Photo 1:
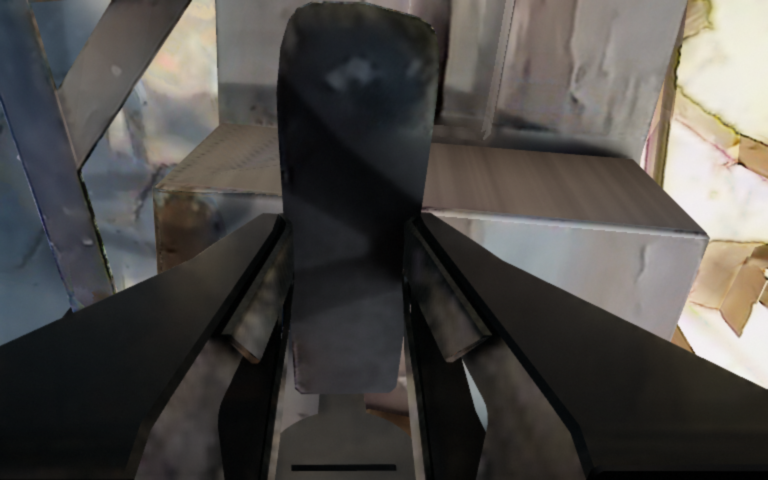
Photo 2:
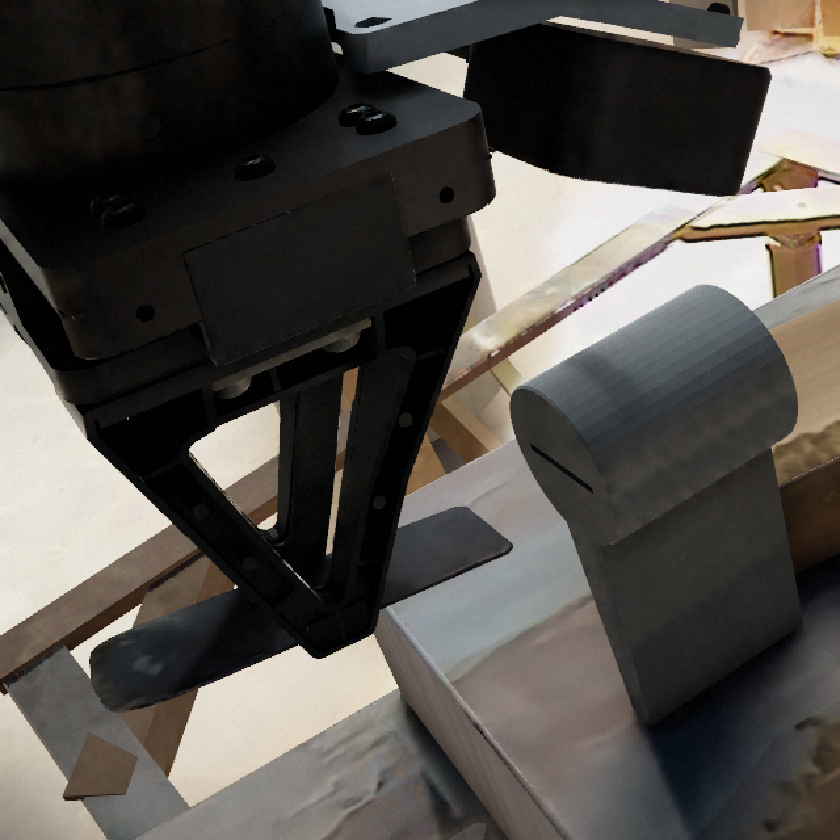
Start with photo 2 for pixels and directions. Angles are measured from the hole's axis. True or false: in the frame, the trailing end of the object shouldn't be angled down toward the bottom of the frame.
False

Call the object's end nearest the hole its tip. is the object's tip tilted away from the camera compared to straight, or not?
yes

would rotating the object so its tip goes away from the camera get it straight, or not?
no

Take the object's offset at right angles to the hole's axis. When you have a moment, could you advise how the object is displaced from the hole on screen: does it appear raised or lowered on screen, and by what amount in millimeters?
Lowered, 2.9 mm

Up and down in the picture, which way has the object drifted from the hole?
Down

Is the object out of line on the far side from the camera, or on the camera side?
On the far side from the camera, 2.2 mm.

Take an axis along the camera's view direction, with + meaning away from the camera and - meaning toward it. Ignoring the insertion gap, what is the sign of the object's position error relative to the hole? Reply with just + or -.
+
